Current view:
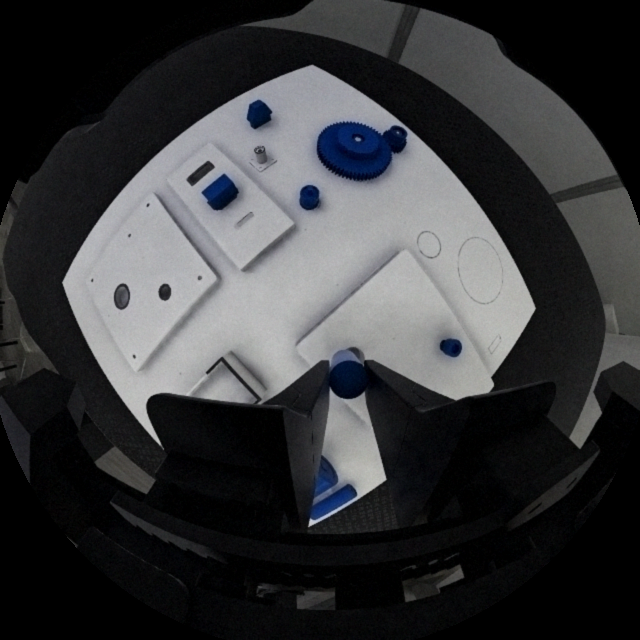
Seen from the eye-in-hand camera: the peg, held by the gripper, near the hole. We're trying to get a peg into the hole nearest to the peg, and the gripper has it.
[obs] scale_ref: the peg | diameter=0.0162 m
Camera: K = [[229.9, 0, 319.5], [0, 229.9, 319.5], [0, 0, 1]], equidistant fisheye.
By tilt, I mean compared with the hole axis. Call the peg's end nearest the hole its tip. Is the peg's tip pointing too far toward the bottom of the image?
Yes
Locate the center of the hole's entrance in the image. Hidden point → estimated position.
(352, 359)
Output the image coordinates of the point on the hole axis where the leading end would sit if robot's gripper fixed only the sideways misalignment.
(356, 363)
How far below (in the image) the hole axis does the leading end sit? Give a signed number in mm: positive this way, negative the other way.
-1
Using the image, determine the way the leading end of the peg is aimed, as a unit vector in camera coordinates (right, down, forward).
[0.07, 0.04, 1.00]
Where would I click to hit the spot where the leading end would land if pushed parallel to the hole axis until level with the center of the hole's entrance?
(341, 358)
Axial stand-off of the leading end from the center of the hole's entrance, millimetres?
12 mm
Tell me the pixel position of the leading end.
(344, 362)
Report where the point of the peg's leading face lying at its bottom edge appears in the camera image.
(344, 375)
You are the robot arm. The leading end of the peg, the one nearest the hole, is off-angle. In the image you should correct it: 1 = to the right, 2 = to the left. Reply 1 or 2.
2
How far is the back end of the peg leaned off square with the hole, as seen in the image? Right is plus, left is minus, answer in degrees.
-8°
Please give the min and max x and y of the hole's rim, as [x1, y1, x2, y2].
[340, 347, 364, 371]
